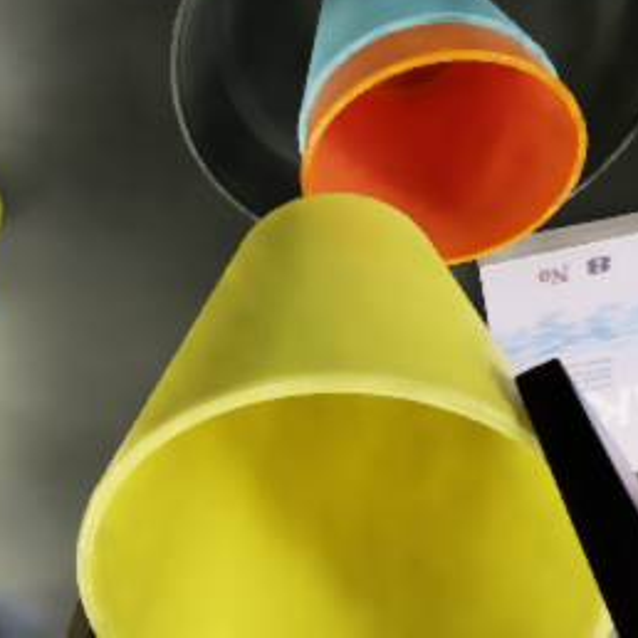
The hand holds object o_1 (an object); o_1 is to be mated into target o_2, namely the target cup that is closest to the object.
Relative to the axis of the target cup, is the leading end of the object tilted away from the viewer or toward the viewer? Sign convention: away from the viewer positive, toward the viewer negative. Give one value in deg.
19
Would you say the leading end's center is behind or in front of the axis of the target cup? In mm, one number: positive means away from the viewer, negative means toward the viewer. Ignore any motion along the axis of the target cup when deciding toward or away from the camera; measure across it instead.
11.1
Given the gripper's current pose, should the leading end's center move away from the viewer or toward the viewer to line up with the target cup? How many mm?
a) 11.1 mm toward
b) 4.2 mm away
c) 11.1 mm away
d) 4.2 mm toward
a
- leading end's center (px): x=335, y=284
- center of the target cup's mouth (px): x=441, y=175
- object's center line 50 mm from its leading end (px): x=338, y=425
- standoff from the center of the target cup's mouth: 22.6 mm
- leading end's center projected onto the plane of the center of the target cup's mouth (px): x=330, y=223
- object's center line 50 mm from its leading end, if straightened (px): x=353, y=477
